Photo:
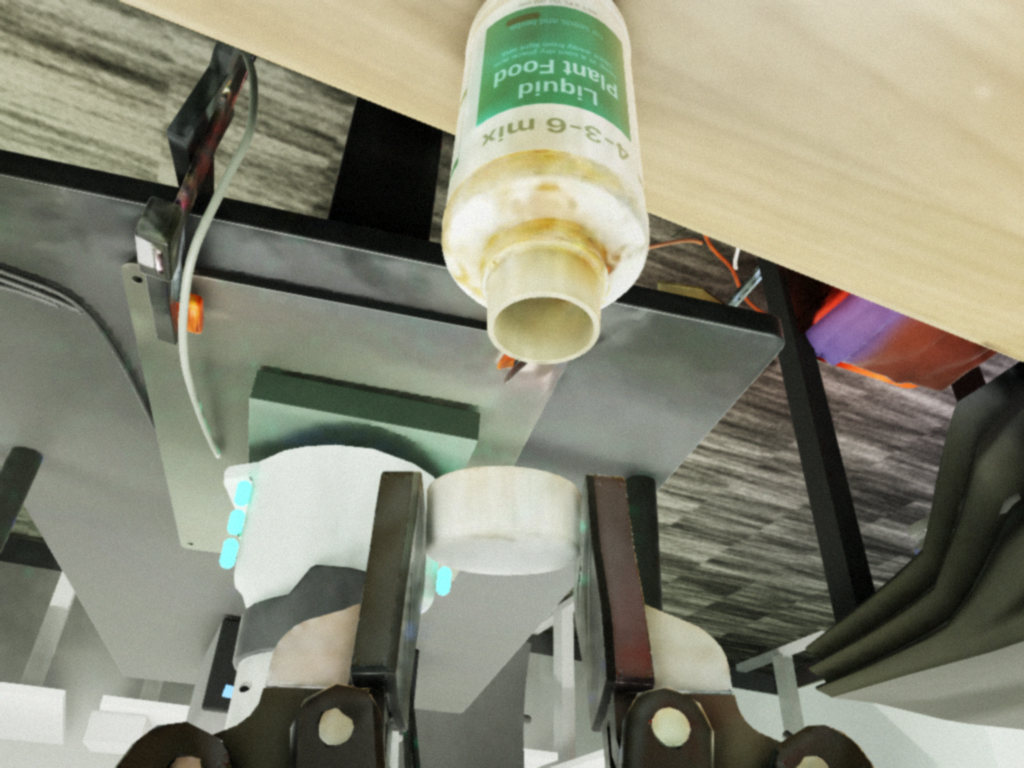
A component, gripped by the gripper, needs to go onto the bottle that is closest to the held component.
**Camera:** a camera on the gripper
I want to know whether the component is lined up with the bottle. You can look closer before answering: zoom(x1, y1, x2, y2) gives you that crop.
zoom(260, 200, 700, 640)
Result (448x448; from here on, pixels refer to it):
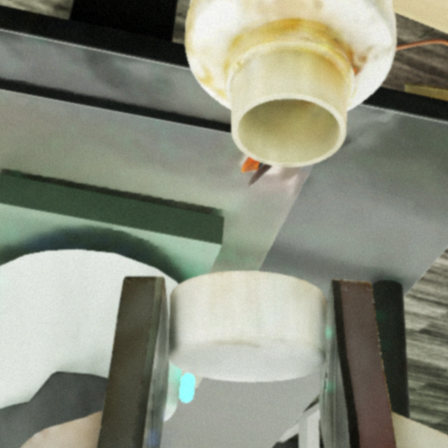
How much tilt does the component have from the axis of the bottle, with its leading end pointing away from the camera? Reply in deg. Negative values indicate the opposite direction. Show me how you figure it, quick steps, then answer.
If it were straight, the component would be seen about 62° from end-on
It's seen about 70° from end-on
Its tail end leans 70 - 62 = 8° farther from the camera, so its leading end points closer to the camera
=> -8
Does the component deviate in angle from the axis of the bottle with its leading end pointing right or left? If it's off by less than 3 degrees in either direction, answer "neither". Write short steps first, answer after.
Leading end at [248, 298]
10 mm back along its center line: [246, 355]
If it were straight, that would be at [246, 352]
The difference has a component of 0.6 px right
At about 5.99 px/mm, that's 0.6 / 5.99 = 0.1 mm
Its tail end leans asin(0.1 / 10) = 1° that way, so its leading end points left
=> neither
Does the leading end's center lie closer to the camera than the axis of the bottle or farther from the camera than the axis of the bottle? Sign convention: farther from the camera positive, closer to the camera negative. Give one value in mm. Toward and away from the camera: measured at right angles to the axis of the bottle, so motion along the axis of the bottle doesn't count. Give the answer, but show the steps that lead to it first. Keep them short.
Leading end at [248, 298], bottle at [288, 133]
Gap along the axis ≈ 29.5 mm
Pushed straight on, it lands at [253, 163]
Its miss has a component of 30.5 px farther from the camera
Scale that way ≈ 3.27 px/mm
Offset = 30.5 / 3.27 = 9.3 mm
=> 9.3
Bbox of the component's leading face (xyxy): [170, 268, 326, 323]
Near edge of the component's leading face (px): [247, 268]
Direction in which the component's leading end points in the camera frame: [0.02, -0.88, 0.47]
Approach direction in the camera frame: [0.03, -0.81, 0.58]
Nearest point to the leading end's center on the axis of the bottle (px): [287, 272]
